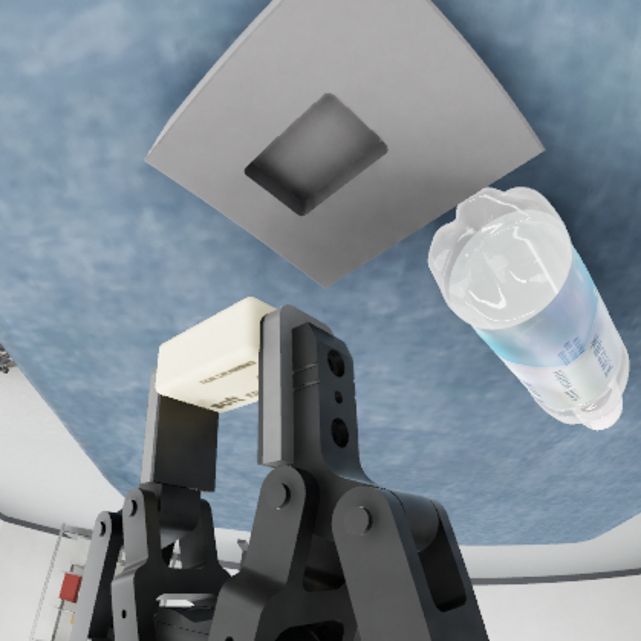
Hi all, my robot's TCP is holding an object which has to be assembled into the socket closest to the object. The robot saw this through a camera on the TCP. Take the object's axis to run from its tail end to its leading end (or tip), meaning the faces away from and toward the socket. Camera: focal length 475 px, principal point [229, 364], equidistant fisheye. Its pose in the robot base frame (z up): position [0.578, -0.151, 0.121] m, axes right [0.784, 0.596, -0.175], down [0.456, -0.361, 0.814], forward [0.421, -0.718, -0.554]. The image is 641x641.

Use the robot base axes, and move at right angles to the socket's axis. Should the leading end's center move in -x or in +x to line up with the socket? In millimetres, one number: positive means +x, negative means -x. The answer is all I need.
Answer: -3
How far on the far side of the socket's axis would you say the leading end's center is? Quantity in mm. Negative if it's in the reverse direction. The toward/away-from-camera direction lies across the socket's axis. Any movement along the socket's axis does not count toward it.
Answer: 28
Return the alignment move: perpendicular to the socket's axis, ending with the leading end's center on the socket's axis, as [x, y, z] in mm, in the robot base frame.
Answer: [-3.4, 31.2, 0.0]
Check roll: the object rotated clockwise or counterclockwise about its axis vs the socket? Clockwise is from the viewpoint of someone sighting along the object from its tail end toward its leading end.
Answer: Clockwise
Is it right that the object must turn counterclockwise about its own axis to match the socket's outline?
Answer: Yes
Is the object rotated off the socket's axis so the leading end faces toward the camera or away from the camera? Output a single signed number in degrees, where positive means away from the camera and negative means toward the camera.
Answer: -10
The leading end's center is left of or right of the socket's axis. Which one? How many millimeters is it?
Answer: Left, 15 mm
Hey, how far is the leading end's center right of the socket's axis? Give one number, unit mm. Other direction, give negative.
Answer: -15
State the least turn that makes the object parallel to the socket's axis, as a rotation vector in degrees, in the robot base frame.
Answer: [-4, -13, 0]
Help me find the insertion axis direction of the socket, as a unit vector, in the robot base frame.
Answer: [0.00, 0.00, -1.00]
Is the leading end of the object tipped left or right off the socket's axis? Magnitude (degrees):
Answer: Left, 8°
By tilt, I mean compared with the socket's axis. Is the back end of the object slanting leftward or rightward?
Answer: It slants rightward.
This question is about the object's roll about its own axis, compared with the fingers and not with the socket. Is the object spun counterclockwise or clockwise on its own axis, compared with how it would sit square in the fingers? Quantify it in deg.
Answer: 0°
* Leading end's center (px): [234, 335]
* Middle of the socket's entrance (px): [314, 159]
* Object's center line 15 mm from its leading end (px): [233, 385]
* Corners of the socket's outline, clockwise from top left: [241, 171], [328, 90], [391, 149], [301, 218]
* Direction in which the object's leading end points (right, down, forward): [0.04, -0.91, 0.40]
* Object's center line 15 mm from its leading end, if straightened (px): [225, 380]
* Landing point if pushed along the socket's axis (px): [260, 217]
